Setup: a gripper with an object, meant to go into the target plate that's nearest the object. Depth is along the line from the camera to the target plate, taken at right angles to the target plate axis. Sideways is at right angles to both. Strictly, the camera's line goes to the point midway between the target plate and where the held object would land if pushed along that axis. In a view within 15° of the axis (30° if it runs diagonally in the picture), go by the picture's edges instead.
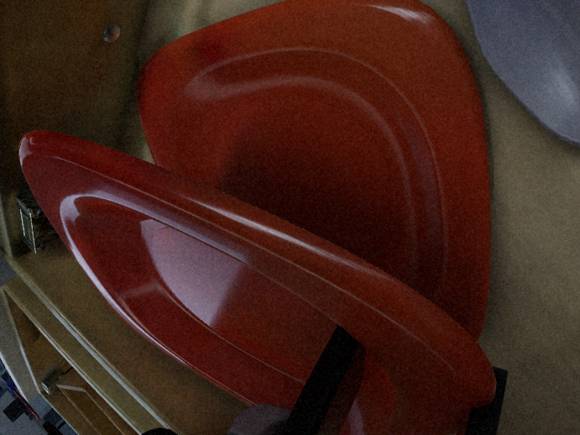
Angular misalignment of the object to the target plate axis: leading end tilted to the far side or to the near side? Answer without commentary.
near side
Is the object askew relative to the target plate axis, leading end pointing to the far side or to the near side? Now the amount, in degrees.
11 degrees to the near side
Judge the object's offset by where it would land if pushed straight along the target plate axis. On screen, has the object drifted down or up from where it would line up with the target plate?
Down
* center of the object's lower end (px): (246, 309)
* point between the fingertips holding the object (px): (418, 369)
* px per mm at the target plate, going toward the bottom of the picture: 2.5
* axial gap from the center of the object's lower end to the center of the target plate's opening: 47 mm
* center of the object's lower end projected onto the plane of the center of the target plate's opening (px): (314, 241)
